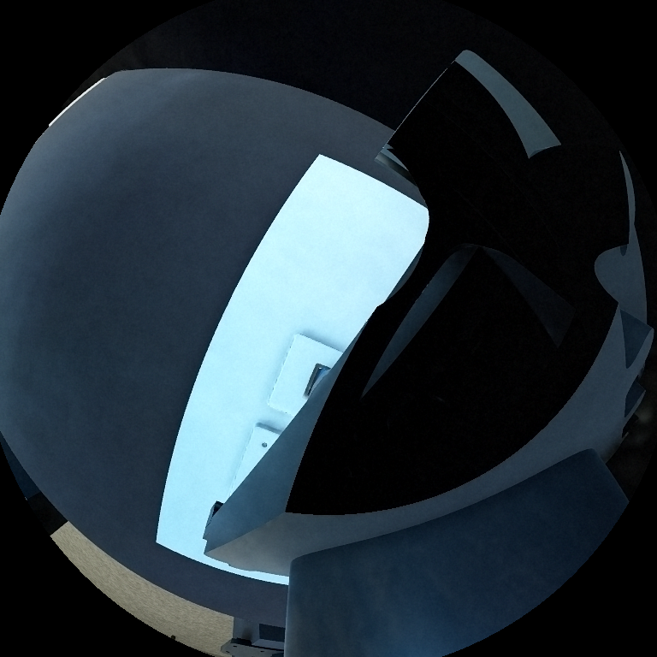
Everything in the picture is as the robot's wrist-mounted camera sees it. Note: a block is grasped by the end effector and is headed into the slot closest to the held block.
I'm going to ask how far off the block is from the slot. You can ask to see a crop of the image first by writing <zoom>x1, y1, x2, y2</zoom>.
<zoom>270, 330, 370, 430</zoom>
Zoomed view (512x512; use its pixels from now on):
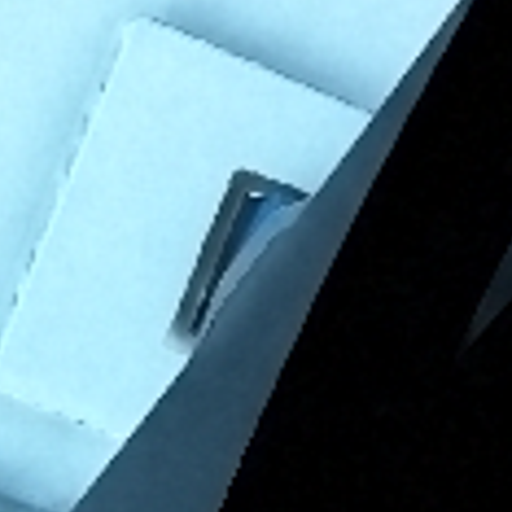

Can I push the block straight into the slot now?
No. Swing the block's tail end 4° left and 4° up in the image, pivoting on its leading end. Roll it 3° counterclockwise, as seen from its tail end. Then guide it straight in.

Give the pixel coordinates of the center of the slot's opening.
(244, 272)

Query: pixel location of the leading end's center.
(249, 275)

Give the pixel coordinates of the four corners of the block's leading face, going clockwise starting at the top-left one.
(260, 198), (304, 219), (239, 351), (194, 331)

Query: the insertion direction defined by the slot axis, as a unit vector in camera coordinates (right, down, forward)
[-0.21, 0.12, 0.97]

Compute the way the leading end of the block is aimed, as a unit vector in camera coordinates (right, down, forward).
[-0.27, 0.05, 0.96]

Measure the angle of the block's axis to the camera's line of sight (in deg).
17

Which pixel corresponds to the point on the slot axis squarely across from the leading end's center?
(246, 273)
